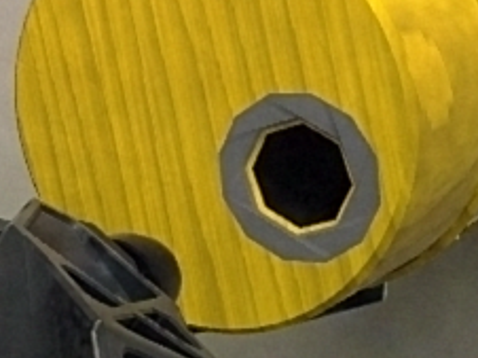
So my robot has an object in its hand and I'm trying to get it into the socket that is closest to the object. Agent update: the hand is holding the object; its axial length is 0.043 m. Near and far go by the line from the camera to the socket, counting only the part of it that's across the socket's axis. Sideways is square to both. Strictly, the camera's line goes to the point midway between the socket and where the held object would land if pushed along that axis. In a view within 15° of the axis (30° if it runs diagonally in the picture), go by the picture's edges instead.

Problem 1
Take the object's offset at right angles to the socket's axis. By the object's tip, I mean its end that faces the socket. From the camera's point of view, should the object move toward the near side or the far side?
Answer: Toward the near side.

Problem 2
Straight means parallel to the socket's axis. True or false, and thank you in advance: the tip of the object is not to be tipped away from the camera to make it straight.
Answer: True

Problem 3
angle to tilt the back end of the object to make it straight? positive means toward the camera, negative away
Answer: -4°

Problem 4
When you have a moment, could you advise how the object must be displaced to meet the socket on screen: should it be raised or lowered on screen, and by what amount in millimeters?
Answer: Raised, 2.7 mm

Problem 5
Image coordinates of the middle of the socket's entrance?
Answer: (297, 177)

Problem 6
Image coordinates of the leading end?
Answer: (146, 275)

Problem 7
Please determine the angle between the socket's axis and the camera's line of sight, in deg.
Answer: 30°

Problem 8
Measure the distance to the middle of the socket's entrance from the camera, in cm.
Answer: 22.8 cm

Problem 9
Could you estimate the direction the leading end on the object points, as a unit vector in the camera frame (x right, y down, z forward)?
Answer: [0.60, -0.15, 0.78]

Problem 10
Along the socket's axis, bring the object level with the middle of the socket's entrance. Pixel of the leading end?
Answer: (265, 216)
